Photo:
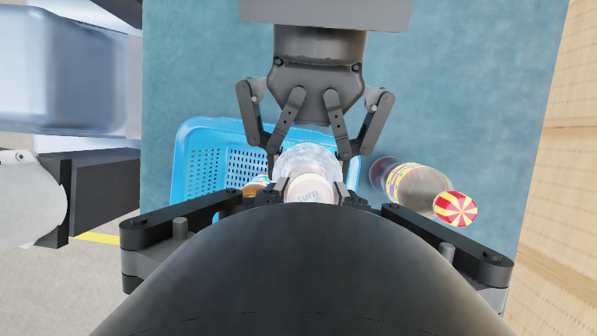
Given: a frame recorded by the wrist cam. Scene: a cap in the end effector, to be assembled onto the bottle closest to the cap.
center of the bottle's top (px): (306, 188)
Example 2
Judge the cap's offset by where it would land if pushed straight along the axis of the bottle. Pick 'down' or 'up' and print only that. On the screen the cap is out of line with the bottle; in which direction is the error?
down
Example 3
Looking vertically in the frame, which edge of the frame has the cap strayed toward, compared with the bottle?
The bottom edge
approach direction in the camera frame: [0.03, -0.13, 0.99]
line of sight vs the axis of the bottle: 12 degrees
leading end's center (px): (310, 196)
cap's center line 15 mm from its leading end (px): (310, 201)
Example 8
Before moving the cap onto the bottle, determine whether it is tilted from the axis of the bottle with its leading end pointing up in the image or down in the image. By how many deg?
down, 1 degree
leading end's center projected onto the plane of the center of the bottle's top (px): (310, 194)
